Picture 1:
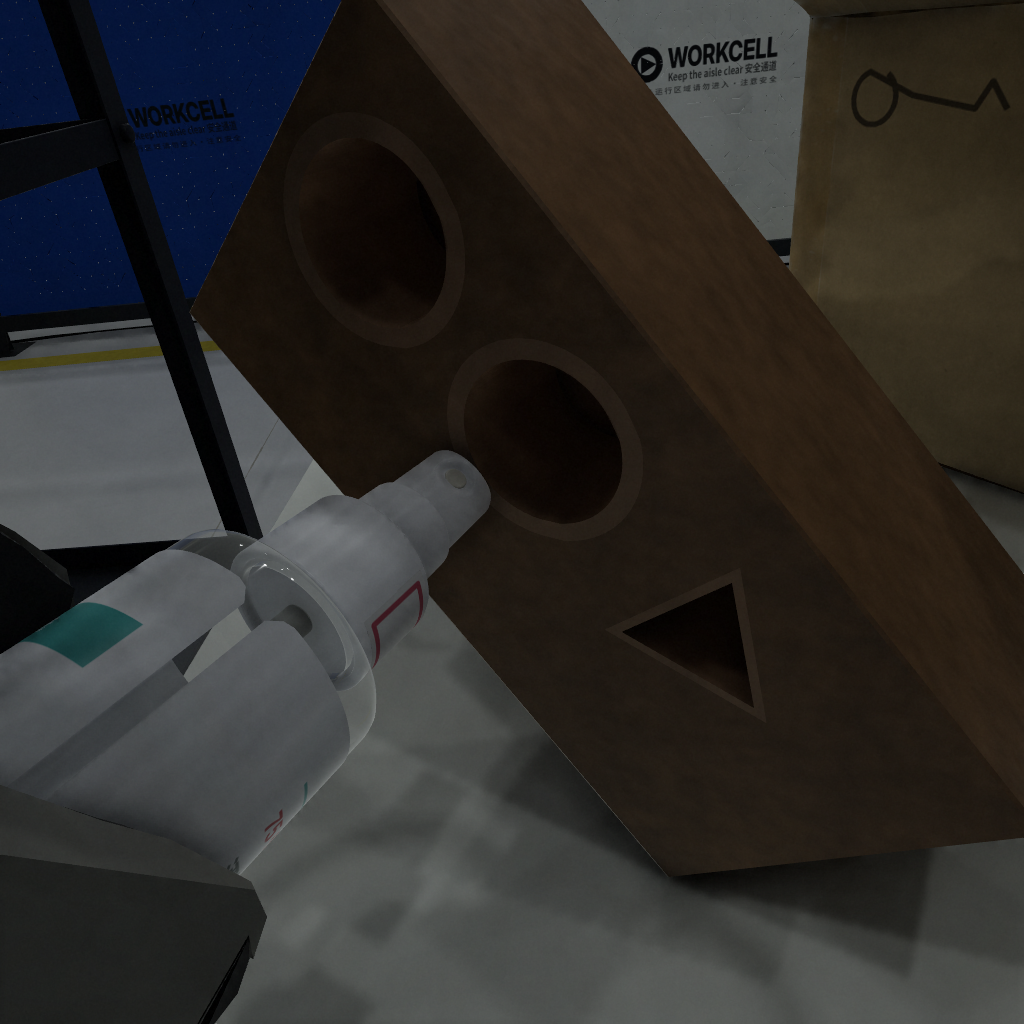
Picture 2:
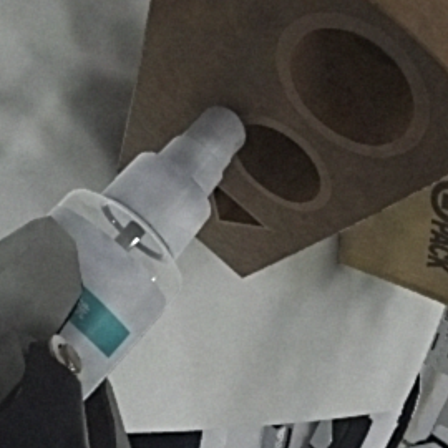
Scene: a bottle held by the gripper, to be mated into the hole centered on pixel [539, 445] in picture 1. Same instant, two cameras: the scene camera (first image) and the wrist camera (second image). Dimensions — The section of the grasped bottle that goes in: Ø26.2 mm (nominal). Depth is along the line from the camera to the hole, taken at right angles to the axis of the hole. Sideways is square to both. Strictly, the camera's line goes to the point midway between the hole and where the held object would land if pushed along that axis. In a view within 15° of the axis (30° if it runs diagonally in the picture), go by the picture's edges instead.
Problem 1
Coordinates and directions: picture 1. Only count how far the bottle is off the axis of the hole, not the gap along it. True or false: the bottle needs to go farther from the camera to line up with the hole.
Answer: False
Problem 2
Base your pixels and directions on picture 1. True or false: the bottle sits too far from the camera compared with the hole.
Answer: True
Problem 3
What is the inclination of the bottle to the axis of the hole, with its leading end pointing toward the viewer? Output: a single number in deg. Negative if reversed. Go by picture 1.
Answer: 1
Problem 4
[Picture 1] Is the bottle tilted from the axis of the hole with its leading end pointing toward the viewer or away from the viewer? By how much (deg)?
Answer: 1 deg toward
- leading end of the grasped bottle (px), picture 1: [460, 482]
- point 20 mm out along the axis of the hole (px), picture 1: [476, 501]
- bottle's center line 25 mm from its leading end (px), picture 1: [376, 553]
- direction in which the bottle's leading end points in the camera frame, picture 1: [0.52, -0.50, 0.69]
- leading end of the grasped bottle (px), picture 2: [227, 124]
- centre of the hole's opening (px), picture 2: [276, 165]
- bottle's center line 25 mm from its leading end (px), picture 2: [178, 180]
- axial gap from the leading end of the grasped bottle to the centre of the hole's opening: 2 mm
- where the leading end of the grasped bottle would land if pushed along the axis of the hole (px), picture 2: [231, 119]
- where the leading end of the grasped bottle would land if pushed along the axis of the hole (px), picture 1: [467, 476]
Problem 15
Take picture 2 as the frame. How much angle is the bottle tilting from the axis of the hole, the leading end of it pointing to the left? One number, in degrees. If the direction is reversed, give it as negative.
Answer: -1
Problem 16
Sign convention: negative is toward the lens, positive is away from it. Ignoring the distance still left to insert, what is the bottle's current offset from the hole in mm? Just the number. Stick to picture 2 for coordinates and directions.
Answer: -4
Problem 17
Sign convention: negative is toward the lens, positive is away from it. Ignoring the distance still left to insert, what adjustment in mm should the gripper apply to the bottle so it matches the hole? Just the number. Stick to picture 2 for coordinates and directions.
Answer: 4
